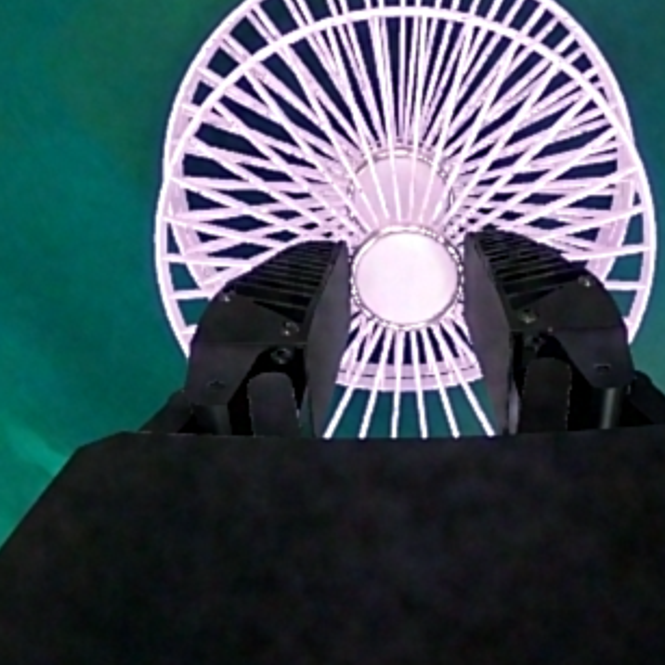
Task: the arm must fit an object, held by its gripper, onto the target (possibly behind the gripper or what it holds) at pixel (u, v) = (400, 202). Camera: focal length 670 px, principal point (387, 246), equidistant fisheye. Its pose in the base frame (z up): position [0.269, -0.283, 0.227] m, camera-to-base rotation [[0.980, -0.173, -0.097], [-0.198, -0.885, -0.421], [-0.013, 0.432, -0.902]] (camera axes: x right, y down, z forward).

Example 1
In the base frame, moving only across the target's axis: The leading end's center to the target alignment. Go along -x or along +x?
+x

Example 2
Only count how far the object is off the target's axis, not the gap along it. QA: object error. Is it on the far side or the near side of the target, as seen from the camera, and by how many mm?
Far side, 15.2 mm

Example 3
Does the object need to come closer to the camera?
Yes.

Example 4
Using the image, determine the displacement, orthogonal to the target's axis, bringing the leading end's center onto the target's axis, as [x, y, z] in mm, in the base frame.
[1.3, 15.2, 0.0]
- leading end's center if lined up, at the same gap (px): (400, 213)
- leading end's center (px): (406, 263)
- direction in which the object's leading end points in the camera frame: [0.02, -0.35, 0.94]
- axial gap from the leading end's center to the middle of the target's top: 7.9 mm
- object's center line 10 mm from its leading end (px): (406, 277)

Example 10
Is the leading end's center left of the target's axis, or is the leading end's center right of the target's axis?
right

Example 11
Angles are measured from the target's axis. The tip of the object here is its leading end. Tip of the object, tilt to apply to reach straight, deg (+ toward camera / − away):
5°

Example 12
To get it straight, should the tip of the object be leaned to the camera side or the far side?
Lean it 5° to the camera side.
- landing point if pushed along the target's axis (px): (405, 251)
